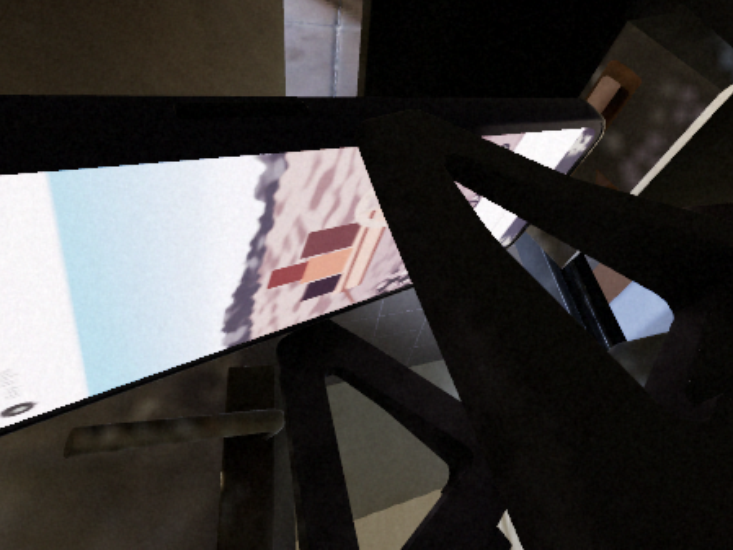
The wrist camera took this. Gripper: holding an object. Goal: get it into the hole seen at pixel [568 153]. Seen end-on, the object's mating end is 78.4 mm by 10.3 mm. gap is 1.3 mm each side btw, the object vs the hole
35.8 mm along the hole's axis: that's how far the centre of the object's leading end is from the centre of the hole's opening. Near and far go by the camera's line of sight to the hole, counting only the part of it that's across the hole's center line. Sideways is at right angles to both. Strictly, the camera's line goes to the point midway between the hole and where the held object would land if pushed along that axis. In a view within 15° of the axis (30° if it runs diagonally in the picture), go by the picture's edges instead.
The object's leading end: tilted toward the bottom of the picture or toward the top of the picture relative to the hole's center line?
Down

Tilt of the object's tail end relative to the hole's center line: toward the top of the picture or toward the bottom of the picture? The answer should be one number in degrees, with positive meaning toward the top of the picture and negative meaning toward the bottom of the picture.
+12.3

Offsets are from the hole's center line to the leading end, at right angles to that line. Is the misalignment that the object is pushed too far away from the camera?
No

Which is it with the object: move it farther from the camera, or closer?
Move it farther from the camera, 11 mm.

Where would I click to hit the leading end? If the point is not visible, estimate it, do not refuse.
[548, 185]

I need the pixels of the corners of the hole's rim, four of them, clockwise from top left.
[605, 72], [630, 92], [539, 216], [521, 198]

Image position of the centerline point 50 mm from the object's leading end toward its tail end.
[442, 208]

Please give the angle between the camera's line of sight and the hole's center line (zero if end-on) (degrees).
36.3 degrees

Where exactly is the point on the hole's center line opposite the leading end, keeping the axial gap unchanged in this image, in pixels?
[521, 179]

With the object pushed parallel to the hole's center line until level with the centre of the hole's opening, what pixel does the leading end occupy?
[594, 156]

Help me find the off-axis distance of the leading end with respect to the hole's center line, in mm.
13 mm
